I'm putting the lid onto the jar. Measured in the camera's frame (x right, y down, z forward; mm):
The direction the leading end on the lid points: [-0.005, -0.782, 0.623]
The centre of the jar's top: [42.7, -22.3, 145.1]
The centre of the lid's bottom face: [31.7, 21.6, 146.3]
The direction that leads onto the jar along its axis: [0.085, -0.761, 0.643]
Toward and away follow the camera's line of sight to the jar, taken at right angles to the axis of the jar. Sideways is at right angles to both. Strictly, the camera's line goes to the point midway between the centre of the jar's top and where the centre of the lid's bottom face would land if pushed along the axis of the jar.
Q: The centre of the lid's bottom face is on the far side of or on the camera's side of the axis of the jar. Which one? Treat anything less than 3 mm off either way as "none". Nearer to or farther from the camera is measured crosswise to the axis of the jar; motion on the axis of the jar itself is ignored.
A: Far side
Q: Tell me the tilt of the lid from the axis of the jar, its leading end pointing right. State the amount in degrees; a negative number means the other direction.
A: -5
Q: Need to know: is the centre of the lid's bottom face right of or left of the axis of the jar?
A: Left
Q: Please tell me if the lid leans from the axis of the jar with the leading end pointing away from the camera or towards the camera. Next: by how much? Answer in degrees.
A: Towards, 3°
